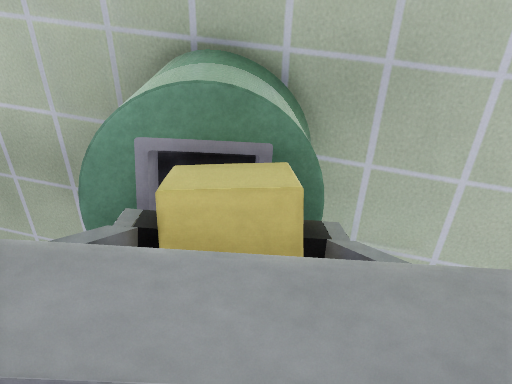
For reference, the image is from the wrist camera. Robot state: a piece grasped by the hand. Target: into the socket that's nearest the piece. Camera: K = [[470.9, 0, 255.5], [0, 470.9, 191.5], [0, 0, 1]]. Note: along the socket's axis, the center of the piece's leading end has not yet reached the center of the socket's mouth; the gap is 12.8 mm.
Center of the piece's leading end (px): [232, 219]
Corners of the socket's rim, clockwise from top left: [147, 149], [259, 155], [253, 254], [149, 251]
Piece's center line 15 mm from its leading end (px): [233, 235]
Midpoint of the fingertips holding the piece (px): [231, 238]
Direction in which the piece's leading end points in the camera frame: [-0.06, -0.22, 0.97]
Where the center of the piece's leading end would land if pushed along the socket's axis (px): [232, 203]
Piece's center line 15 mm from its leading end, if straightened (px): [232, 243]
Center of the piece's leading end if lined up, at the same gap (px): [200, 221]
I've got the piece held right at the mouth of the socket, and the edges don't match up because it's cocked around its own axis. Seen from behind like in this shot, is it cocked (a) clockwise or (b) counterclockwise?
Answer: b
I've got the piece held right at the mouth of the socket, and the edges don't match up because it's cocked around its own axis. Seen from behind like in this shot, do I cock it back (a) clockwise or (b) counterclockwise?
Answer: a
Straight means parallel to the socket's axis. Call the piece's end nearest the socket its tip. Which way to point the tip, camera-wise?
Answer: Toward the camera.
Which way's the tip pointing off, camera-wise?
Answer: Away from the camera.
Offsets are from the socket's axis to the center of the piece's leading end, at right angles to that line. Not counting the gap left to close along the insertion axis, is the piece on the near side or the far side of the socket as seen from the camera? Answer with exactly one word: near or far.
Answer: near
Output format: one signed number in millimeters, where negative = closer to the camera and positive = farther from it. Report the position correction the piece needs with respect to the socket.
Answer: 1
